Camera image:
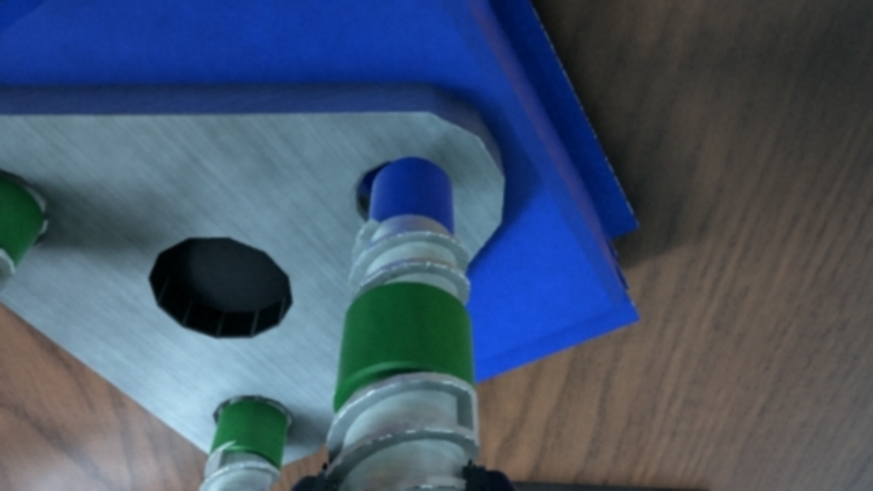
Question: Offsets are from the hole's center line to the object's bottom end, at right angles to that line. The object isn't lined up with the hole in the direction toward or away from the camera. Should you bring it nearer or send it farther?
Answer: Farther
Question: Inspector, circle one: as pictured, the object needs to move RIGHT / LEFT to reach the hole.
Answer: Left
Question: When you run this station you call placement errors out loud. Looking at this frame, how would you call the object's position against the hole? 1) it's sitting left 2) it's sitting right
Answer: 2
